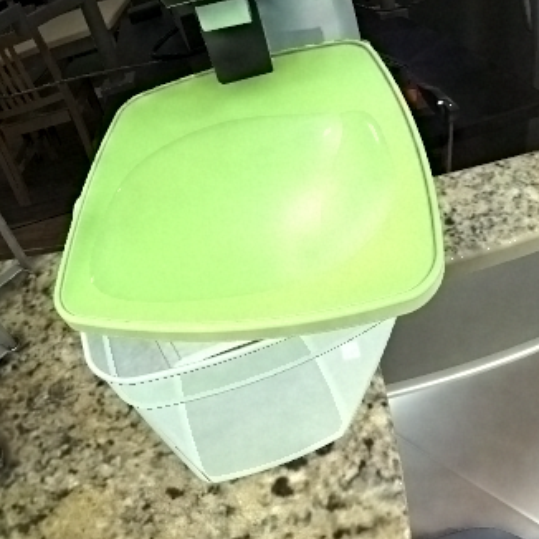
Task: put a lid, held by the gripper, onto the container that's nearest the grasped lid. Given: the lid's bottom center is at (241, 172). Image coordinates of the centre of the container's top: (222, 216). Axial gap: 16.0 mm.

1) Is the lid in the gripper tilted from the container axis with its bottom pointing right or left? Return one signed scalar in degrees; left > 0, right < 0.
-8
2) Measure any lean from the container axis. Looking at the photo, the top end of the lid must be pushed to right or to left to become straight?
right
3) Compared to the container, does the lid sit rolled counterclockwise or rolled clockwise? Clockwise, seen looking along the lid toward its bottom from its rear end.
clockwise
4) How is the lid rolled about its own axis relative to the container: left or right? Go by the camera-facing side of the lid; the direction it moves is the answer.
left
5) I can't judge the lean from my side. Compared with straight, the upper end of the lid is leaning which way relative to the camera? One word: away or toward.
toward
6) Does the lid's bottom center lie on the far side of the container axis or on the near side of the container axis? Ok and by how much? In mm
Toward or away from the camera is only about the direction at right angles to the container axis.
1.4 mm to the near side
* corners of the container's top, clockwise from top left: (67, 190), (292, 109), (456, 254), (78, 404)
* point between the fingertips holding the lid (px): (245, 67)
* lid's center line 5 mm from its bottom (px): (236, 160)
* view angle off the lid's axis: 47 deg
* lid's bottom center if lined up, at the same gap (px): (212, 176)
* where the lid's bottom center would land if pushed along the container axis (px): (249, 213)
